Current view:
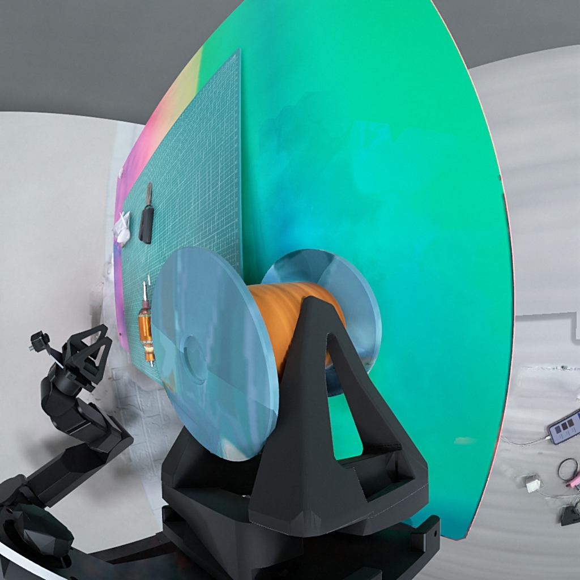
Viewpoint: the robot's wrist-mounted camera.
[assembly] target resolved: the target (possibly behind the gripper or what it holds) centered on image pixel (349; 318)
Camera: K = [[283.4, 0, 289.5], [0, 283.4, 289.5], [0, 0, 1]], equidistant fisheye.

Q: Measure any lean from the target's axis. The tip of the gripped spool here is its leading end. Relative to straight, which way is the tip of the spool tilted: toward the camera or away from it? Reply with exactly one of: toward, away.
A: away
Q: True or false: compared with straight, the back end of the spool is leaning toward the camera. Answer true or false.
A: true
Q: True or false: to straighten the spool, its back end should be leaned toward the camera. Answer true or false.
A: false
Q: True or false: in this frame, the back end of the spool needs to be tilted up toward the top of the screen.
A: True
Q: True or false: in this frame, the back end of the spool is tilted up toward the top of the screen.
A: False
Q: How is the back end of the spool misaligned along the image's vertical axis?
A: Tilted down
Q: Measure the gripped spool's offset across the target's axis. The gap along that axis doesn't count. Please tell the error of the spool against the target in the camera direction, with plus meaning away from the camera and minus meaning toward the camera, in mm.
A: -7.4 mm
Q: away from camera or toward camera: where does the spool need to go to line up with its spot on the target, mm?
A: away from camera, 7.4 mm
